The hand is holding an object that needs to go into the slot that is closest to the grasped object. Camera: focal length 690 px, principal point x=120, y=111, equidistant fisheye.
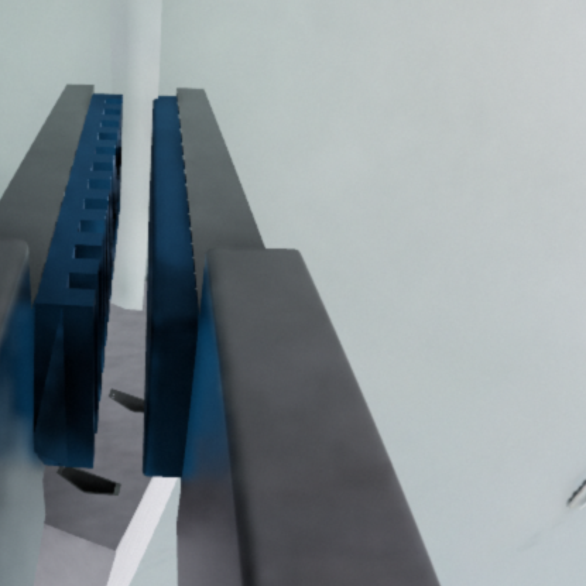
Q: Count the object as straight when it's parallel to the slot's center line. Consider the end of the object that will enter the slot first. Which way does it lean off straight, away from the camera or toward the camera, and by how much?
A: Away from the camera, 7°
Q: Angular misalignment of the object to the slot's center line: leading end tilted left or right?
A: right
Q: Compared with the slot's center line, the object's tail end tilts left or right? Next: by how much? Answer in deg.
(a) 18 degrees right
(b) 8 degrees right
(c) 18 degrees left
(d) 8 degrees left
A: d
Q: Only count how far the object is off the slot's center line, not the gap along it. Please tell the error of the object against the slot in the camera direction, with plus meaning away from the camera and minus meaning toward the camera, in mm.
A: +2 mm
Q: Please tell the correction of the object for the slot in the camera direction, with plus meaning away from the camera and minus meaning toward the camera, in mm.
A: -2 mm
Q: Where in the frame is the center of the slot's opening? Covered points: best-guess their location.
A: x=134, y=404
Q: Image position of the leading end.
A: x=126, y=306
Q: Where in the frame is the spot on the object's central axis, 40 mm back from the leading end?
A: x=132, y=35
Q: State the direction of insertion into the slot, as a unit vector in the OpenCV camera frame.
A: [-0.17, 0.96, 0.23]
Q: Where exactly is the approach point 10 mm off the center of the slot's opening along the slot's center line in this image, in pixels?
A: x=146, y=351
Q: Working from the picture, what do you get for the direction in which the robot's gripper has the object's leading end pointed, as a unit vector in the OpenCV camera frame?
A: [-0.02, 0.94, 0.33]
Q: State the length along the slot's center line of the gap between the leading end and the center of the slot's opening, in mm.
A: 16 mm
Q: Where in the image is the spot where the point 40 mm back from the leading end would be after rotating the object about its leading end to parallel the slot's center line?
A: x=179, y=34
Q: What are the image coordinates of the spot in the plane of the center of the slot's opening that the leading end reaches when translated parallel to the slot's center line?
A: x=108, y=392
